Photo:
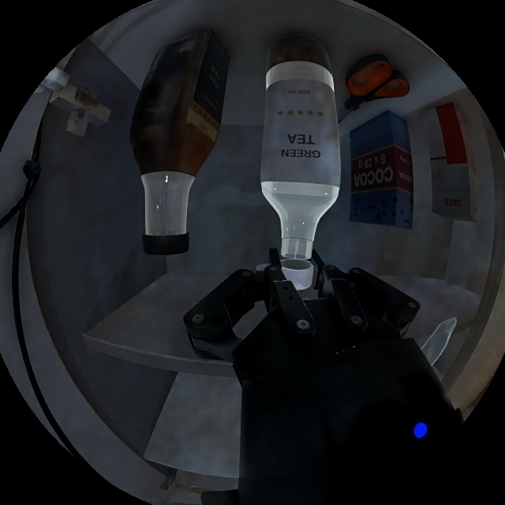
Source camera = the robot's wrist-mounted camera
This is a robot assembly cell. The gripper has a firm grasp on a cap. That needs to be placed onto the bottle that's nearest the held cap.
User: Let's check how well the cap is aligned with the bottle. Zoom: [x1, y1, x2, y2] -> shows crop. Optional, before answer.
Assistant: [240, 220, 340, 320]
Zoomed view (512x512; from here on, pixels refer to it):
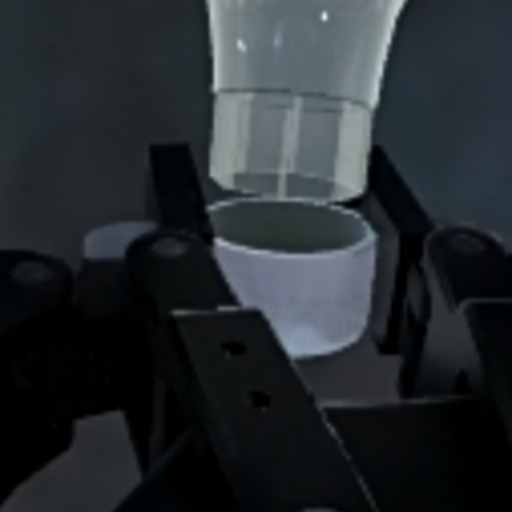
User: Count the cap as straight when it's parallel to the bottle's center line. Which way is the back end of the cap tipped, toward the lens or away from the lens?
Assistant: Away from the lens
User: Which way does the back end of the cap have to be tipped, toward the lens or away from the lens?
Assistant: Toward the lens
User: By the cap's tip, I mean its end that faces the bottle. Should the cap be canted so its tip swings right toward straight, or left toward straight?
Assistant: Right
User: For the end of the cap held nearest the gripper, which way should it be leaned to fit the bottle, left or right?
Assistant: left
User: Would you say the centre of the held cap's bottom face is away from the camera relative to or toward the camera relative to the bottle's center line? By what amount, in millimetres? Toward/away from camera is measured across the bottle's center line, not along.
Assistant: Can't tell exactly from this view: probably between 6.0 mm toward and 9.0 mm away. A closer look or another angle would help.
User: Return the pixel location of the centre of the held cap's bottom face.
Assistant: (284, 224)
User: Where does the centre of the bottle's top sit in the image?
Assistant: (286, 184)
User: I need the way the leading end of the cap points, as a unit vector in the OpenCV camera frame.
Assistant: [0.00, -0.97, -0.26]
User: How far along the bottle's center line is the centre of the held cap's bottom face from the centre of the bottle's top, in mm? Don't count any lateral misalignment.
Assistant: 6.5 mm
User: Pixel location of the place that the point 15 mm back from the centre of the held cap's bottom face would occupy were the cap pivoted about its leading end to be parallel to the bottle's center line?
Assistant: (274, 312)
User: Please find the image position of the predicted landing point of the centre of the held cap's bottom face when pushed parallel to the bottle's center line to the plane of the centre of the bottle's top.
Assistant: (289, 184)
